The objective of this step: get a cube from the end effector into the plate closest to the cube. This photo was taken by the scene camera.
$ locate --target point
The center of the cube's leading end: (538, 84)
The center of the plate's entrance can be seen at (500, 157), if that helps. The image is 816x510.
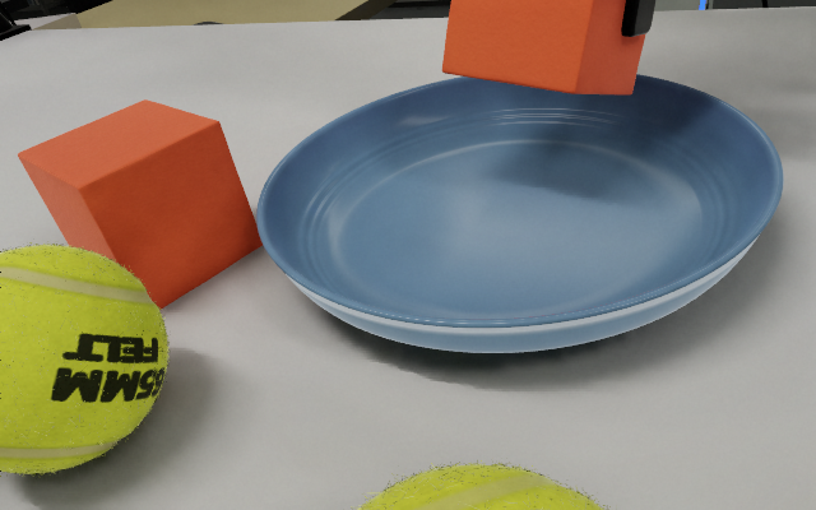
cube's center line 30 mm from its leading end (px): (552, 8)
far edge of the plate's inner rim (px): (500, 72)
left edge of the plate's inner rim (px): (273, 176)
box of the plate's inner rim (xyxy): [263, 69, 773, 316]
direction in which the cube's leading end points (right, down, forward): [-0.12, 0.94, 0.32]
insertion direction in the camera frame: [0.15, 0.81, 0.57]
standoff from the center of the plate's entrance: 17 mm
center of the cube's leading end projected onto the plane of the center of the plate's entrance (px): (540, 122)
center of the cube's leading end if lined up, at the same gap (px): (497, 118)
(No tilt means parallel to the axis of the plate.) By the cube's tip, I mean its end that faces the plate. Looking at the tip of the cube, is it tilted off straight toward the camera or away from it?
Toward
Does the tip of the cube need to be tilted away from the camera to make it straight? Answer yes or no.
yes
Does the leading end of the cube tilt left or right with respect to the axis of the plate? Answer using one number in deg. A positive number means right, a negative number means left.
-13
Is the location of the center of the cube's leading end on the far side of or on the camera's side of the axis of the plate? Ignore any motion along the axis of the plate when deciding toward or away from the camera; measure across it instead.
far side
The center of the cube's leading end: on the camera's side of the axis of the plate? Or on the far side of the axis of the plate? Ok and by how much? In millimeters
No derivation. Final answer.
far side, 30 mm
